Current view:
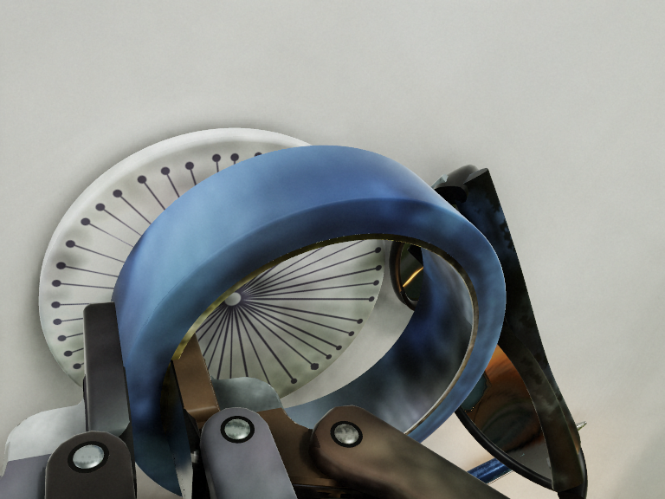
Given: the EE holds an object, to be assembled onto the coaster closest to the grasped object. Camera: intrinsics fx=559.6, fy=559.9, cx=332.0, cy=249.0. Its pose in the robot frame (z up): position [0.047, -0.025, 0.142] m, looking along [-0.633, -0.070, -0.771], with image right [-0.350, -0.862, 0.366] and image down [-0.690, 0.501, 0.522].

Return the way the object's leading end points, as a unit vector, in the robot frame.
[0.02, 0.00, -1.00]
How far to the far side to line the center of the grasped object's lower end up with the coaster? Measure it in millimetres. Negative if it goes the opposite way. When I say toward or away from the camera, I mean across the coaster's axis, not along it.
5.9
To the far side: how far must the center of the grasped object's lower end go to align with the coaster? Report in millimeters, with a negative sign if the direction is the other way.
5.9
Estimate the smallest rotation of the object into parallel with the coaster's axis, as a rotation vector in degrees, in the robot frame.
[0, 1, 0]
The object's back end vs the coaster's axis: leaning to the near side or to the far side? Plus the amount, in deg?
far side, 1°
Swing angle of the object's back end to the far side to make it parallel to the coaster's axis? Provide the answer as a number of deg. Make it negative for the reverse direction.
-1
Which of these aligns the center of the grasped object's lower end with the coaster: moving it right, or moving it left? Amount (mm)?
left, 15.9 mm
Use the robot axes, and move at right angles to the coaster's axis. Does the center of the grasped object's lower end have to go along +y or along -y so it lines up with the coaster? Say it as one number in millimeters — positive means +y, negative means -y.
16.5
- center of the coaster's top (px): (232, 299)
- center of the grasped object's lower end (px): (299, 310)
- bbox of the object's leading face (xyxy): [108, 145, 452, 433]
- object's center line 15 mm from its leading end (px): (319, 348)
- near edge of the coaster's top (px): (158, 152)
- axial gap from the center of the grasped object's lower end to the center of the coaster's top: 23.2 mm
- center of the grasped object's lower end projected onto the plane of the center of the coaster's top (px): (274, 263)
